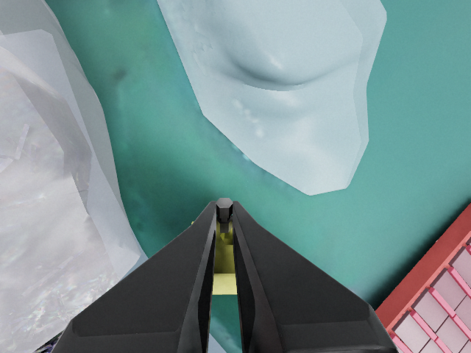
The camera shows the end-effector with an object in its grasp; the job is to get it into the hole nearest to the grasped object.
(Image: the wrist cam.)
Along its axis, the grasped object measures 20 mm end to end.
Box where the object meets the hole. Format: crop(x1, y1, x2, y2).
crop(180, 190, 280, 290)
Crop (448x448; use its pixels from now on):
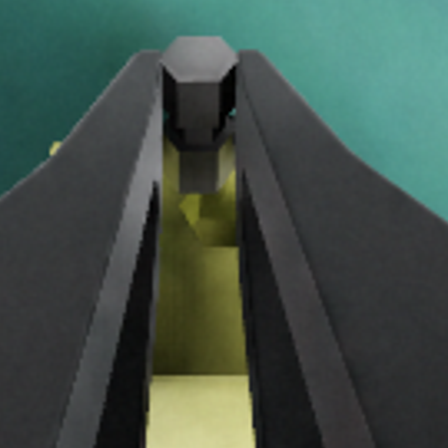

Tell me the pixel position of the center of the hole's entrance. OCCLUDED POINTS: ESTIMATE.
[228, 207]

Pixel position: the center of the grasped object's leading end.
[197, 171]

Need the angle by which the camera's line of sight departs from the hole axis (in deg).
34°

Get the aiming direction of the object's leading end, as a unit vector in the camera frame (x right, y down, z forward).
[-0.04, 0.86, 0.51]

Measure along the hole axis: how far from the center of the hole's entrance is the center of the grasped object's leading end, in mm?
3.4 mm

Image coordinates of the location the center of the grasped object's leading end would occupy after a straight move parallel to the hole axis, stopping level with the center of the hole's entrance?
[196, 186]

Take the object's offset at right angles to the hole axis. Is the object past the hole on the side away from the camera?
Yes

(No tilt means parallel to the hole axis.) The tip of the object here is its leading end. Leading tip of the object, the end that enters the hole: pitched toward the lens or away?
Toward the lens

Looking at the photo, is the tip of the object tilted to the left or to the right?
To the right.
